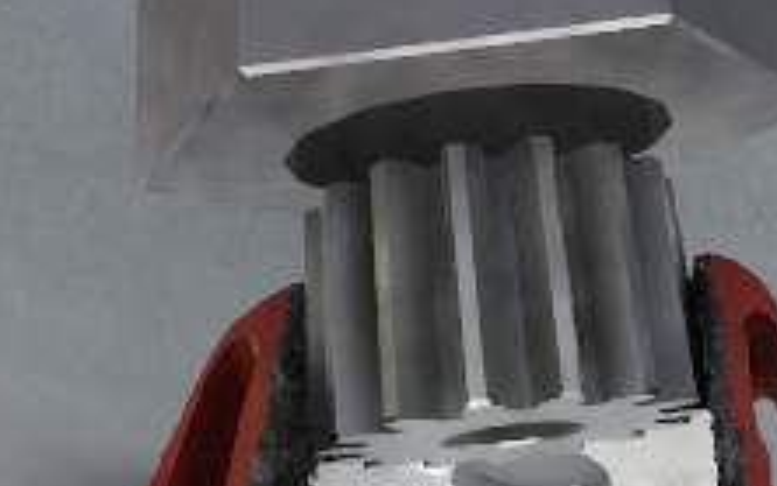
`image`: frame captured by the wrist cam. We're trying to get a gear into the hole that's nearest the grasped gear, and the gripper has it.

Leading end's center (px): (489, 201)
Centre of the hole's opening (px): (480, 147)
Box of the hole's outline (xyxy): [287, 82, 670, 198]
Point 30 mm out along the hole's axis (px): (511, 433)
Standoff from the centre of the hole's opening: 0.45 cm
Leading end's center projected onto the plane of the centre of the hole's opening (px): (484, 163)

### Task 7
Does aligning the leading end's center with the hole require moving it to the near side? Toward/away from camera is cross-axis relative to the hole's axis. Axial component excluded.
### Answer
Yes

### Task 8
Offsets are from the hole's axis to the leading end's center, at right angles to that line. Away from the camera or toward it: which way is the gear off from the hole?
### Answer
away

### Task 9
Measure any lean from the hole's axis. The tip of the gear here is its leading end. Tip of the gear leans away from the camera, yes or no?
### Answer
Yes
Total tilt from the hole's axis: 3.8 degrees
